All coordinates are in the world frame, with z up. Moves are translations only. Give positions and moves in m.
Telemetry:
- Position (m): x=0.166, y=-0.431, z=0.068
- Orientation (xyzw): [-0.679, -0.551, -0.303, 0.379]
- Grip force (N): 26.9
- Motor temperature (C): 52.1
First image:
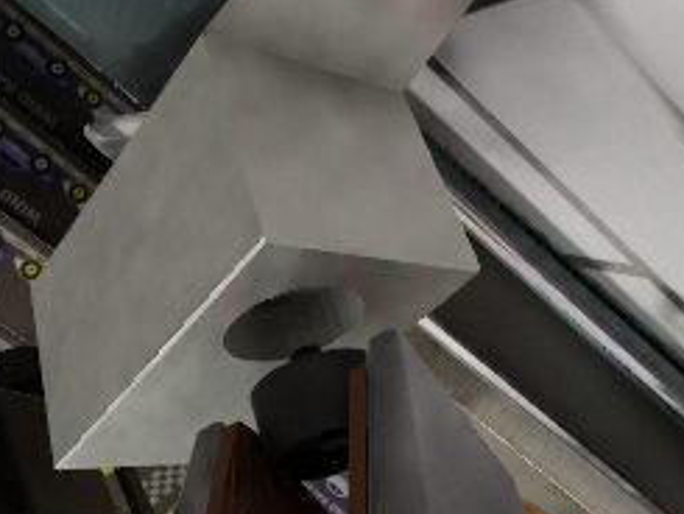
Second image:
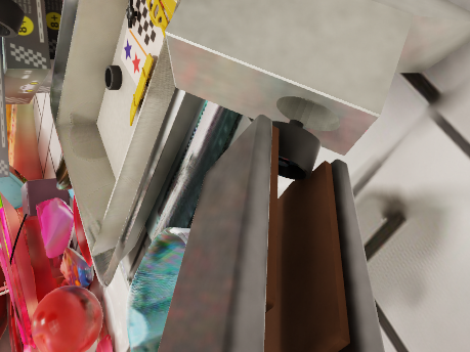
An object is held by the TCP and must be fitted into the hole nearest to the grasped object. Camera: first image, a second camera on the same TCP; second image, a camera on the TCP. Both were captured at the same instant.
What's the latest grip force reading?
26.9 N
